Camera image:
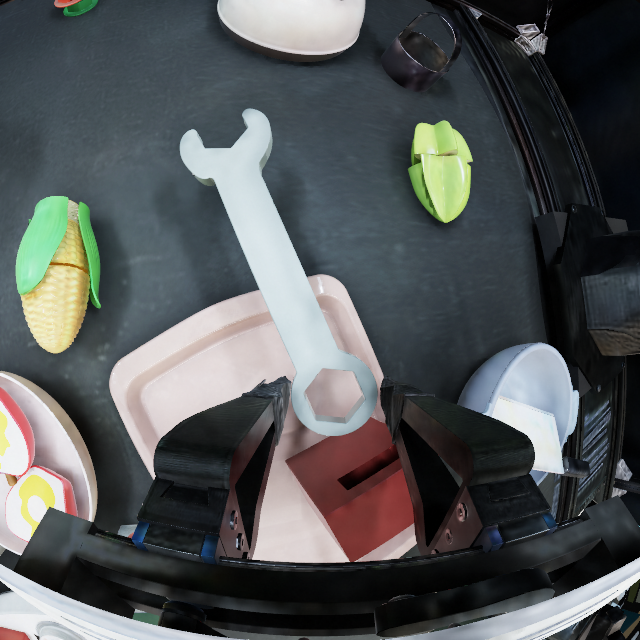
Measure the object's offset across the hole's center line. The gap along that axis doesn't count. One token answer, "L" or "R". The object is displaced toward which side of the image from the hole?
L
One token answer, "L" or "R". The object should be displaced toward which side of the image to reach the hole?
R
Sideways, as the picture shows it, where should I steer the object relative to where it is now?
Further right
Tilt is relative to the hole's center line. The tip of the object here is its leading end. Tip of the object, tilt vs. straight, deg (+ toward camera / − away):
3°
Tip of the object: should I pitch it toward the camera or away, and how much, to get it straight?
Away, 3°
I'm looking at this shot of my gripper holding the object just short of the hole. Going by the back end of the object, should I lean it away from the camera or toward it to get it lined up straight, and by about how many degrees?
Toward the camera, 3°
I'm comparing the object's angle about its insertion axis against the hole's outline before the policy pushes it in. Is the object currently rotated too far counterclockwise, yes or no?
No.
